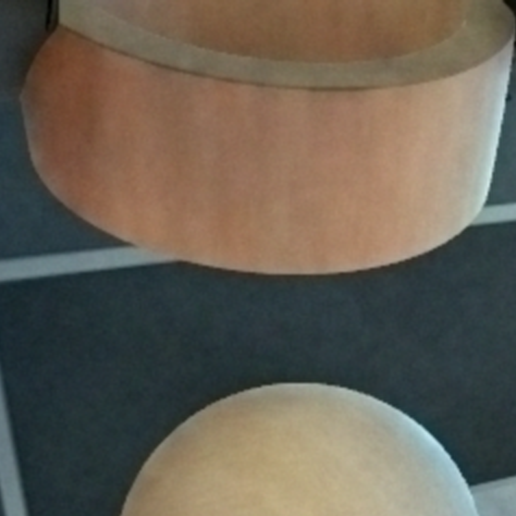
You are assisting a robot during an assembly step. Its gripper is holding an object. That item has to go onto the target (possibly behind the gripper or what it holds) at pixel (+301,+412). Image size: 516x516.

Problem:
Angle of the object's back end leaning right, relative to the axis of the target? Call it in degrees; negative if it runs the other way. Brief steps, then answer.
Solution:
Leading end at (269, 148)
10 mm back along its center line: (271, 40)
If it were straight, that would be at (268, 34)
The difference has a component of 3.6 px right
At about 11.94 px/mm, that's 3.6 / 11.94 = 0.3 mm
Its back end leans asin(0.3 / 10) = 2° that way, so its leading end points left
Answer: +2

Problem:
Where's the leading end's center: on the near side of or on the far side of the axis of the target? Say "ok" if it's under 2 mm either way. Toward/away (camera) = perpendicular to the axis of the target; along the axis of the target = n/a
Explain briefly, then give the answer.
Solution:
Leading end at (269, 148), target at (301, 412)
Gap along the axis ≈ 28.1 mm
Pushed straight on, it lands at (273, 405)
Its miss has a component of 5.7 px to the far side
Scale that way ≈ 5.13 px/mm
Offset = 5.7 / 5.13 = 1.1 mm
Answer: ok

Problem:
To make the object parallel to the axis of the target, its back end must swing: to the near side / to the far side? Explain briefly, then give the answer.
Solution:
Leading end at (269, 148)
10 mm back along its center line: (271, 40)
If it were straight, that would be at (268, 34)
The difference has a component of 4.2 px to the near side
At about 3.46 px/mm, that's 4.2 / 3.46 = 1.2 mm
Its back end leans asin(1.2 / 10) = 7° that way, so its leading end points to the far side
Answer: Far side

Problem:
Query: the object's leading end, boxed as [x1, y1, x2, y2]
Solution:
[29, 50, 488, 274]

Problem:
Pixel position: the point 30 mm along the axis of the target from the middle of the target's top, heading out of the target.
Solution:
(302, 134)

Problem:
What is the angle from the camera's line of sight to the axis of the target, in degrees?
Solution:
57°
